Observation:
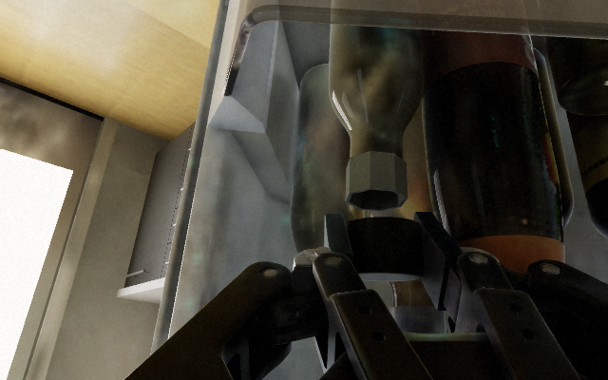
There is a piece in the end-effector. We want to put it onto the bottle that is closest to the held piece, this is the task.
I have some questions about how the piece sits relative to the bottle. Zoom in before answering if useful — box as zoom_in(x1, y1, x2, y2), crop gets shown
zoom_in(280, 140, 460, 320)
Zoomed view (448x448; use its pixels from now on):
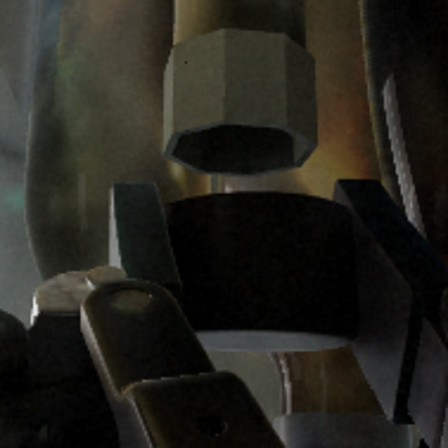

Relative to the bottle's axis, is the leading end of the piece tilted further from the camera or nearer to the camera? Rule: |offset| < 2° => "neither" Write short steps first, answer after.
If it were straight, the piece would be seen about 72° from end-on
It's seen about 77° from end-on
Its rear end leans 77 - 72 = 5° further from the camera, so its leading end points nearer to the camera
Answer: nearer

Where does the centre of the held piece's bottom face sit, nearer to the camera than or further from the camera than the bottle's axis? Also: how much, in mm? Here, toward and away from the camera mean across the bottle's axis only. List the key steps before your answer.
Leading end at (252, 213), bottle at (237, 151)
Gap along the axis ≈ 12.3 mm
Pushed straight on, it lands at (251, 141)
Its miss has a component of 10.1 px nearer to the camera
Scale that way ≈ 2.26 px/mm
Offset = 10.1 / 2.26 = 4.5 mm
Answer: nearer, 4.5 mm
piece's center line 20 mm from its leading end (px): (255, 342)
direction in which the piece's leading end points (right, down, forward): [0.03, -0.95, 0.30]
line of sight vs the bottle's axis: 68°
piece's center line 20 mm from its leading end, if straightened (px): (254, 340)
